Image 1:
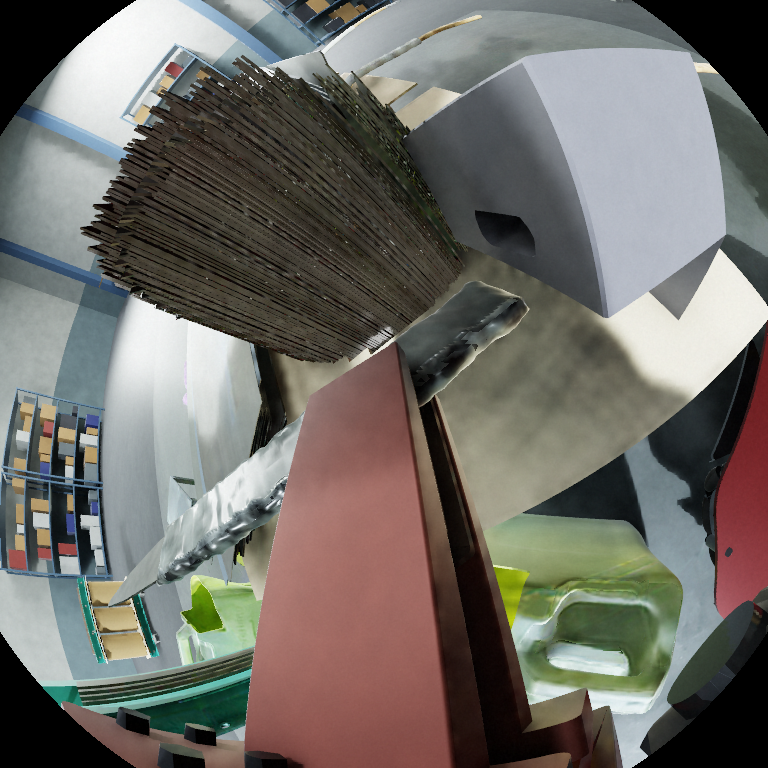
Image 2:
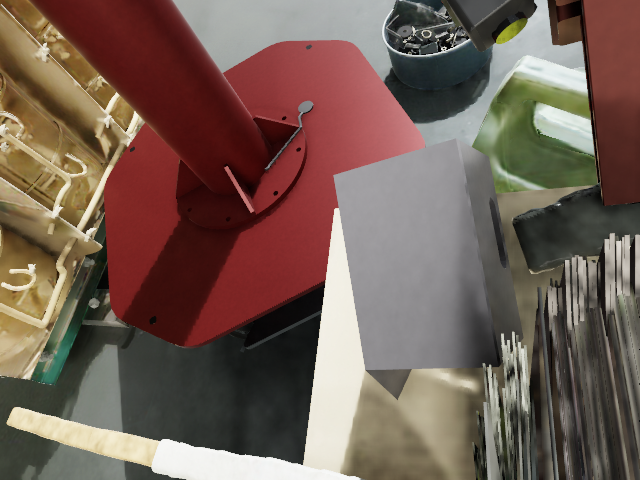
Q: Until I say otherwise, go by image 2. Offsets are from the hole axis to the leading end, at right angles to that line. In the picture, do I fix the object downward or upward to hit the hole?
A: Fix it upward in the picture.

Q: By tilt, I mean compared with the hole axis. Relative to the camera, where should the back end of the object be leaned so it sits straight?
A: Toward the camera

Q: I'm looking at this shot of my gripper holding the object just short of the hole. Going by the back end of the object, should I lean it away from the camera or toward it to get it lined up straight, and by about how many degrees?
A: Toward the camera, 4°

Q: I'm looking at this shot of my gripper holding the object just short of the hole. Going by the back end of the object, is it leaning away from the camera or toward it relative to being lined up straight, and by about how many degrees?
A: Away from the camera, 4°

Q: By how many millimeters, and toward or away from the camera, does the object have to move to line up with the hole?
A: 15.8 mm toward the camera.

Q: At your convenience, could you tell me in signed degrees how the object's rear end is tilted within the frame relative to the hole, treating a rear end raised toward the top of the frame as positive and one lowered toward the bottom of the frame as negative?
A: +9°

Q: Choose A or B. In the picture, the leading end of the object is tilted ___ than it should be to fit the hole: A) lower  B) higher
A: A

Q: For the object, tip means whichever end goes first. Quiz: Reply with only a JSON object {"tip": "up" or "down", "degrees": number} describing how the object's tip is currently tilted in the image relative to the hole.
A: {"tip": "down", "degrees": 9}
